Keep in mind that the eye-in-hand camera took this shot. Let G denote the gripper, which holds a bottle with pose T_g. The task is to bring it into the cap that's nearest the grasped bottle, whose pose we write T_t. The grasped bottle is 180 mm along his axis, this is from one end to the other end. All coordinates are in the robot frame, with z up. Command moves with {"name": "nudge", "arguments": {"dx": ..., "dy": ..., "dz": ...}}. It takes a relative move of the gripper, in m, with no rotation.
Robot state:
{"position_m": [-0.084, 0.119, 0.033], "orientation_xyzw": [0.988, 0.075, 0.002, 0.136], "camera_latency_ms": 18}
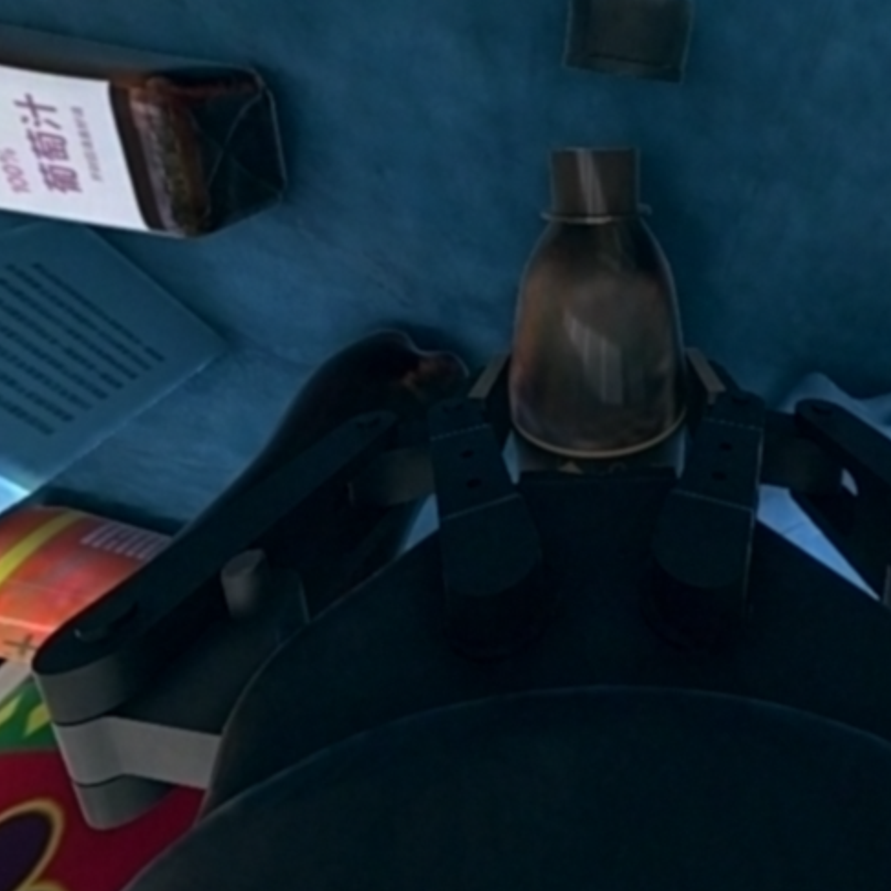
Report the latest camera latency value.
18 ms

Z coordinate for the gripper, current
0.033

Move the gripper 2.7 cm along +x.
{"name": "nudge", "arguments": {"dx": 0.027, "dy": 0.000, "dz": 0.000}}
